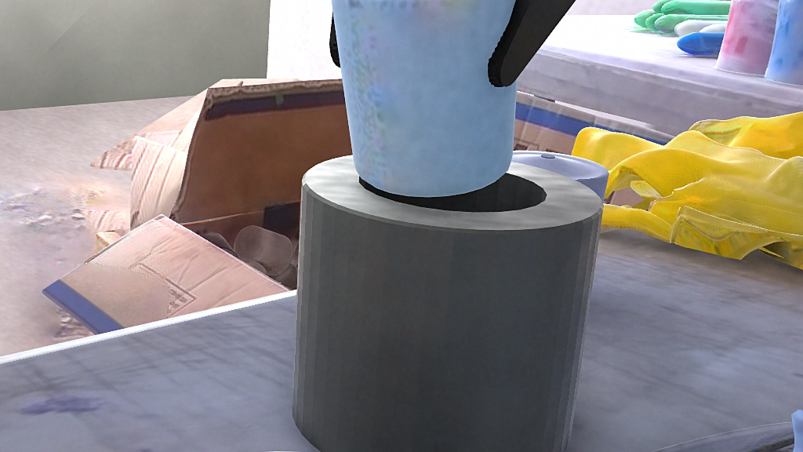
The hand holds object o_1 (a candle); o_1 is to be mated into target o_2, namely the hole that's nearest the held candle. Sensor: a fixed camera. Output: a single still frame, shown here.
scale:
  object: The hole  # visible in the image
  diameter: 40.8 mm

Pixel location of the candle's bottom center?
x=433, y=168
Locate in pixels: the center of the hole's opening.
x=452, y=185
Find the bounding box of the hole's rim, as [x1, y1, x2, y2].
[358, 162, 547, 212]
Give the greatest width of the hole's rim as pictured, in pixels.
189 px
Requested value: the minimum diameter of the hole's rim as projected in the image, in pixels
47 px
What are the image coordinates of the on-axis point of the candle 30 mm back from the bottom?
x=428, y=29
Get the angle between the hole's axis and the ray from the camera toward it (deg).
76°
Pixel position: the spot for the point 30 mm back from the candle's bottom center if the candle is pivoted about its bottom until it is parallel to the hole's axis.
x=445, y=26
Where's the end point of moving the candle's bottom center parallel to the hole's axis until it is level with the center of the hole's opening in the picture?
x=431, y=186
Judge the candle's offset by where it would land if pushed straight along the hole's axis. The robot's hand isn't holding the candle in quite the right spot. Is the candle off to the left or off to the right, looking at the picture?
It's off to the left.
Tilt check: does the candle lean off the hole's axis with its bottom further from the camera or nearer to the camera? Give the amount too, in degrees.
further, 9°
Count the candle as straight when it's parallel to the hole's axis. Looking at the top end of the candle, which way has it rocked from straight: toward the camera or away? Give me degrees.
Toward the camera, 9°
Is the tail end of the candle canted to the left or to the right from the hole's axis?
left
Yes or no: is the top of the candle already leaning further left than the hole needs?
yes
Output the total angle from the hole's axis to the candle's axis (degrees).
11°
